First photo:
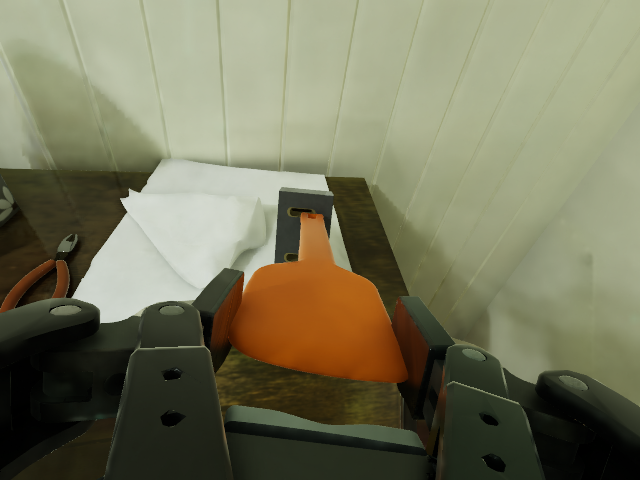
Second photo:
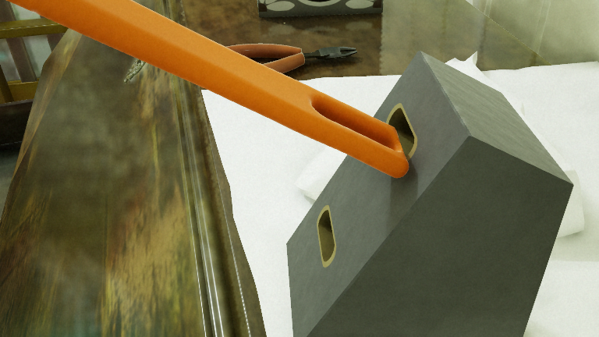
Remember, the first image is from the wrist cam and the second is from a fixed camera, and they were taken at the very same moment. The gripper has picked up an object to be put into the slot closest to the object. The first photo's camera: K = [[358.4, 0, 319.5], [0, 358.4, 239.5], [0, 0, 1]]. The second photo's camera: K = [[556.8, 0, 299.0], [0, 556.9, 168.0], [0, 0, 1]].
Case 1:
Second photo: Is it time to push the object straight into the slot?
Not yet. Shift the object 6.2 mm up in the image and 8.9 mm away from the camera. Then push it straight in.
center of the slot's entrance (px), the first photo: [301, 212]
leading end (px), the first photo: [312, 216]
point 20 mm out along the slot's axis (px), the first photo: [301, 216]
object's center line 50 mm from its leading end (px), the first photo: [312, 226]
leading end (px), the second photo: [400, 154]
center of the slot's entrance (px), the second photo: [400, 132]
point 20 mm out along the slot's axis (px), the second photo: [345, 107]
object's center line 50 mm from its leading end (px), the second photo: [248, 85]
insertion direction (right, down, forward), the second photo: [0.88, 0.35, 0.32]
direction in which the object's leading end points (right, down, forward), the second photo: [0.87, 0.36, 0.33]
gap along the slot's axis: 1.6 mm
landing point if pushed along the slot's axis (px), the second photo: [404, 156]
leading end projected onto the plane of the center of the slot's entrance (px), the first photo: [312, 215]
